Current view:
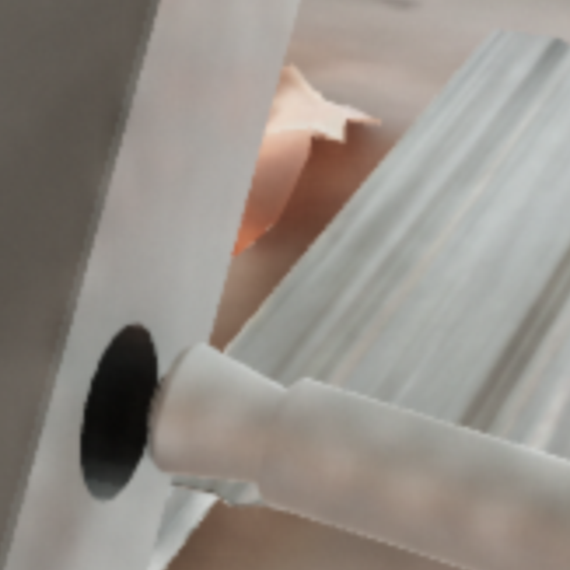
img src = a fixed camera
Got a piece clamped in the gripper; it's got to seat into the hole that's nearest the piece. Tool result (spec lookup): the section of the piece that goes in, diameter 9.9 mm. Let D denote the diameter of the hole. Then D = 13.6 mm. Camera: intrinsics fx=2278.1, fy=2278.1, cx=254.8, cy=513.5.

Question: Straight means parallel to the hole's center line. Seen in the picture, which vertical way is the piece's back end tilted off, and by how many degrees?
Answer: Down, 6°
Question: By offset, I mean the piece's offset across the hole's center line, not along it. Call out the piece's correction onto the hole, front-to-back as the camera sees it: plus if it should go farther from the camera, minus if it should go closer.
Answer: +3 mm
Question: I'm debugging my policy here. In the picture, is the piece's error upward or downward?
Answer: Upward
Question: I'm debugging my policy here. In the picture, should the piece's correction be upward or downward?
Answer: Downward
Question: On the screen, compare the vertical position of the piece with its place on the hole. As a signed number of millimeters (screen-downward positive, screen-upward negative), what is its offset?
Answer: -1 mm
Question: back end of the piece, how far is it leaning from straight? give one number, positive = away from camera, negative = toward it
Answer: +6°
